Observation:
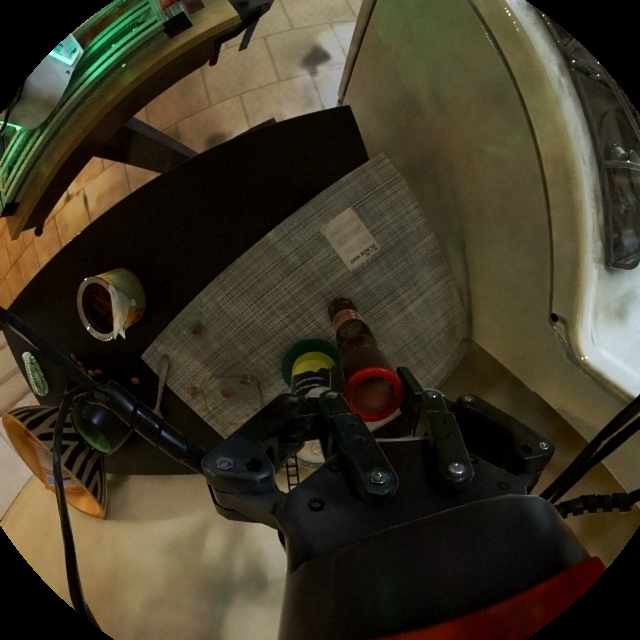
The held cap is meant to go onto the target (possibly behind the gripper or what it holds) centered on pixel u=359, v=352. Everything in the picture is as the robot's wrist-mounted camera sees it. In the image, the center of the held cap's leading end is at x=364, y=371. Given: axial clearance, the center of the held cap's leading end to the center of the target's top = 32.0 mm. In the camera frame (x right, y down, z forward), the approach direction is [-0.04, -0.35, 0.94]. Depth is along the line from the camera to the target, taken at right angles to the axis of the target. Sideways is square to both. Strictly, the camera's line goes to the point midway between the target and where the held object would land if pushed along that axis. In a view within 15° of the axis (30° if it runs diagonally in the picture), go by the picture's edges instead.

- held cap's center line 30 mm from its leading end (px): x=370, y=392
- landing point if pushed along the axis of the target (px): x=357, y=351
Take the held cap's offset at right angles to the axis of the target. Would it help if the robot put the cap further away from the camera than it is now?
Yes
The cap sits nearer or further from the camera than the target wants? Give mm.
Nearer, 1.5 mm.
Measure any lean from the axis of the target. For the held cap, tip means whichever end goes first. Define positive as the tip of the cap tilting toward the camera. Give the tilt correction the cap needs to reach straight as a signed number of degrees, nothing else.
8
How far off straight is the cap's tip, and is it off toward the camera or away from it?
8°, away from the camera
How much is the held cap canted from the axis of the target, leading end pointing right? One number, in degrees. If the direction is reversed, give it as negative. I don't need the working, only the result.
2
